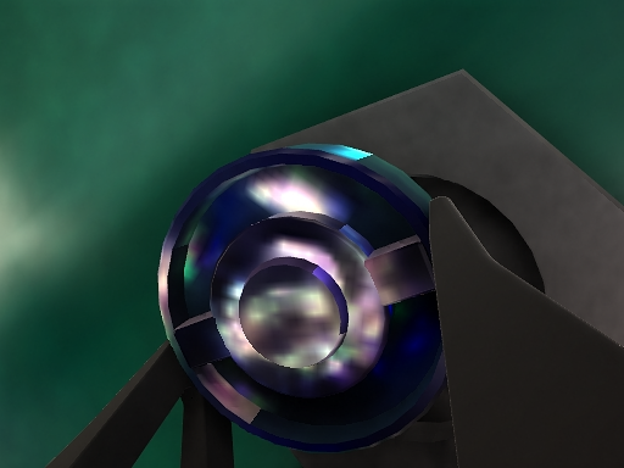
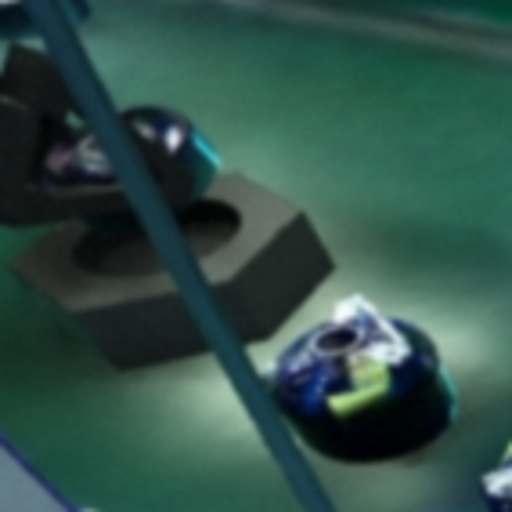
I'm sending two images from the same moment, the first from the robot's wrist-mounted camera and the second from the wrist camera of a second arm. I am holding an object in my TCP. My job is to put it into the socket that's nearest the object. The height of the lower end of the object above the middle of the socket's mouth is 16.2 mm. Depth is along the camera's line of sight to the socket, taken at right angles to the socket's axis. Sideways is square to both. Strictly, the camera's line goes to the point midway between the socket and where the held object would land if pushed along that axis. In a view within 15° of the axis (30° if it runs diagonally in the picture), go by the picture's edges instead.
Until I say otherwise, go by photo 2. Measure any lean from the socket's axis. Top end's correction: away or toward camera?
away

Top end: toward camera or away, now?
toward

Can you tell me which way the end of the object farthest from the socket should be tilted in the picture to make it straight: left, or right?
Right

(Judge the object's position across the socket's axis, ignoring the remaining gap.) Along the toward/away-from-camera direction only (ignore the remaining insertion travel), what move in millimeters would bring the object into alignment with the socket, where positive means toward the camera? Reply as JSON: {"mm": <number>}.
{"mm": 14.3}

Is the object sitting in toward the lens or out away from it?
out
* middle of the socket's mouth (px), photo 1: (400, 308)
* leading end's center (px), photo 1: (322, 282)
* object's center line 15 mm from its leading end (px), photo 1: (301, 304)
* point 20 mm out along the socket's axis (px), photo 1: (378, 322)
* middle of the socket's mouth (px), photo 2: (159, 235)
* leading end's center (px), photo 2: (148, 185)
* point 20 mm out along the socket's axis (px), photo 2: (130, 196)
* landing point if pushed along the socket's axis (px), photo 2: (170, 216)
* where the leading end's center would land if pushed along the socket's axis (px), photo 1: (345, 275)

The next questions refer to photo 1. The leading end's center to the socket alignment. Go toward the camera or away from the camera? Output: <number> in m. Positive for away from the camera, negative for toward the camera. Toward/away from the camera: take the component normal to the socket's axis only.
-0.0098

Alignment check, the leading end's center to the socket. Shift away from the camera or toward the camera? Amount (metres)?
toward, 0.0098 m

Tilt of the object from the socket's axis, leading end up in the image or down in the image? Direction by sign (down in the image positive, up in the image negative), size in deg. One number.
-11.3

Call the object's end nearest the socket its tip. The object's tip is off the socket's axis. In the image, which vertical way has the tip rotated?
Up
